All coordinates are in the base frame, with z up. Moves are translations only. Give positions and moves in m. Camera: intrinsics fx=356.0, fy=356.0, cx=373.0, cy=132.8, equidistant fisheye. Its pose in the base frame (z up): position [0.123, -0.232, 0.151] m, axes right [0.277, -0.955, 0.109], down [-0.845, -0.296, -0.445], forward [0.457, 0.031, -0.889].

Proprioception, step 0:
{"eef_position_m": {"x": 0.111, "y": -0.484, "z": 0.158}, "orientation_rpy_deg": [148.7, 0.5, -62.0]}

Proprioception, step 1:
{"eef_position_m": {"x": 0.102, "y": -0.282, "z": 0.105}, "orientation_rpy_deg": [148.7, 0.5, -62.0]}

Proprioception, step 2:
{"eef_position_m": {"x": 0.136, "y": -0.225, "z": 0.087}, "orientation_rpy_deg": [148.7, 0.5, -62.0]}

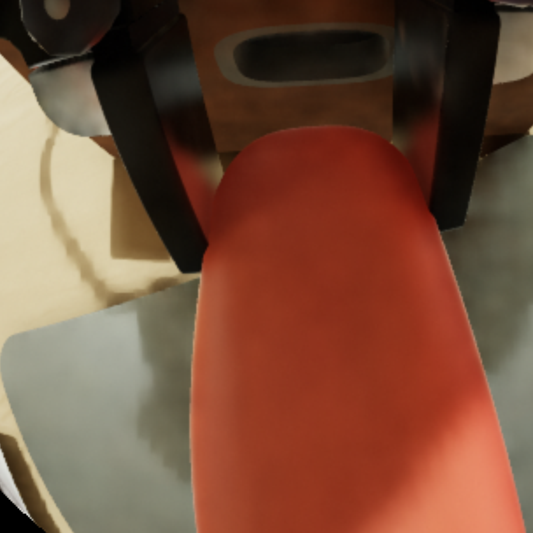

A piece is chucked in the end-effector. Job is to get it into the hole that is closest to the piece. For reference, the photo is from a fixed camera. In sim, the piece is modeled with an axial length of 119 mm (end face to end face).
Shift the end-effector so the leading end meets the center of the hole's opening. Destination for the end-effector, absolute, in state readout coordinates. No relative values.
{"x": 0.155, "y": -0.217, "z": 0.087}
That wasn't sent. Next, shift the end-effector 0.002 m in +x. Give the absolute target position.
{"x": 0.138, "y": -0.225, "z": 0.087}
